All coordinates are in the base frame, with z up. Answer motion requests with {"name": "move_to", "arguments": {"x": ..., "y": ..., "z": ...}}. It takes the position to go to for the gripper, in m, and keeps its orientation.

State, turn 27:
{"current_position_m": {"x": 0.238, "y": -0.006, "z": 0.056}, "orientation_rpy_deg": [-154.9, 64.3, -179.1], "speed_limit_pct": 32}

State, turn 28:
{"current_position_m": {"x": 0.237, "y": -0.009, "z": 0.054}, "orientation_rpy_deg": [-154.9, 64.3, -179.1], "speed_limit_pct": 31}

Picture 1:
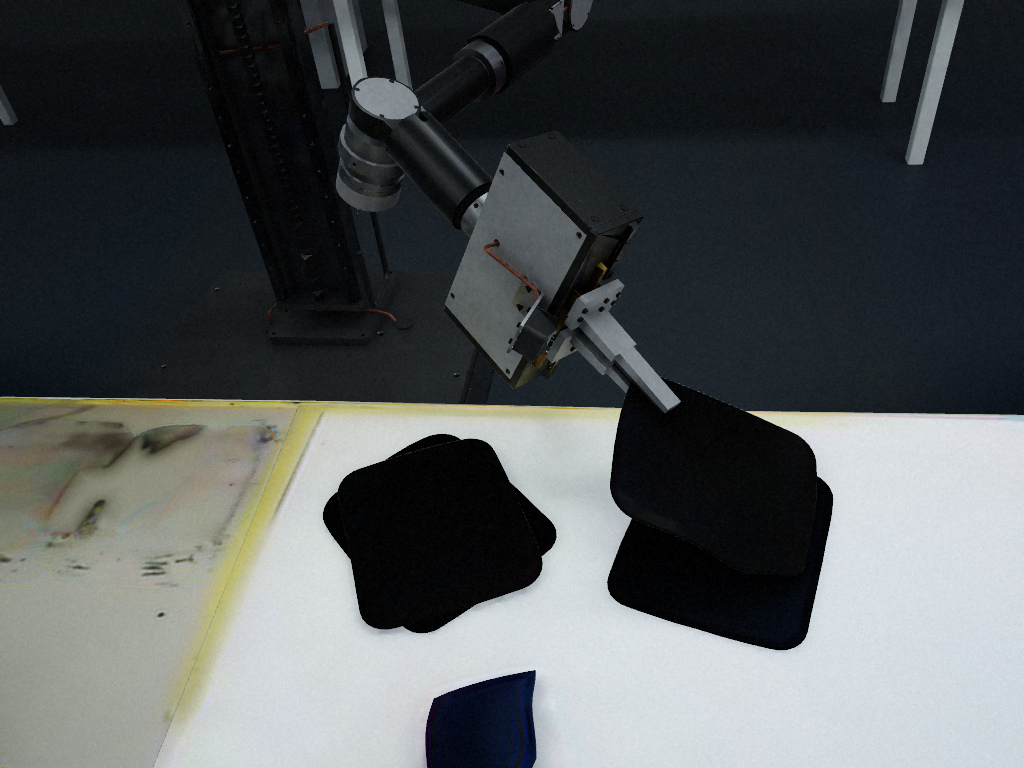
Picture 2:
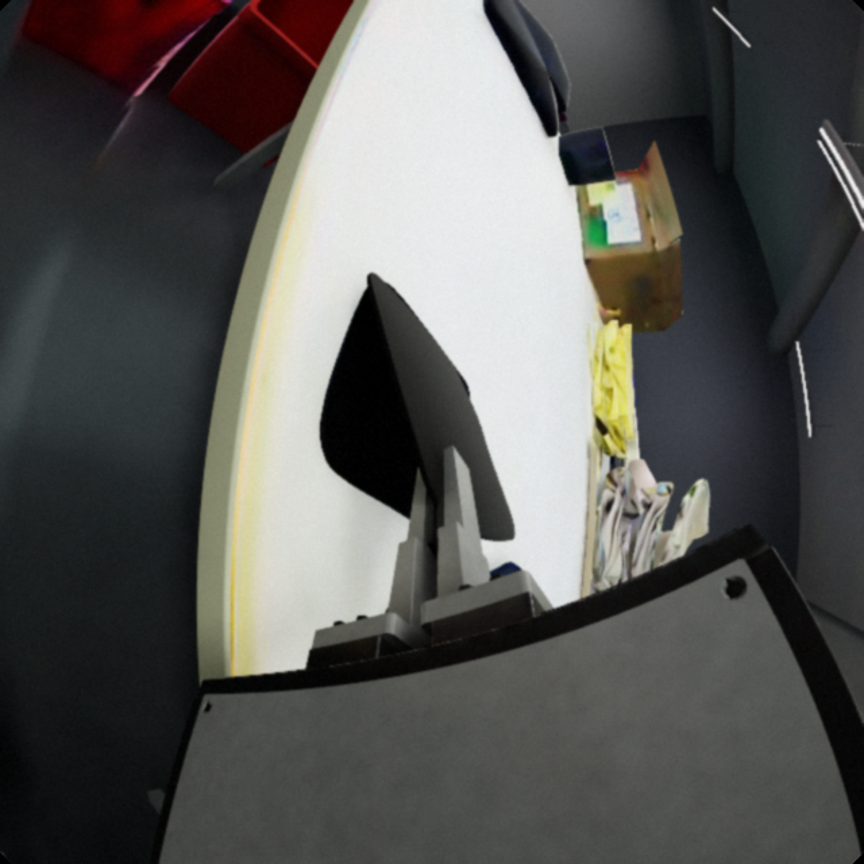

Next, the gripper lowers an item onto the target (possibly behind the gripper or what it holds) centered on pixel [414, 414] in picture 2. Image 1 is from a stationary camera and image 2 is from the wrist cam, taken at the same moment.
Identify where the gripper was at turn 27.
{"x": 0.238, "y": -0.006, "z": 0.056}
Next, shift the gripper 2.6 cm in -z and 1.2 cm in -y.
{"name": "move_to", "arguments": {"x": 0.237, "y": -0.021, "z": 0.028}}
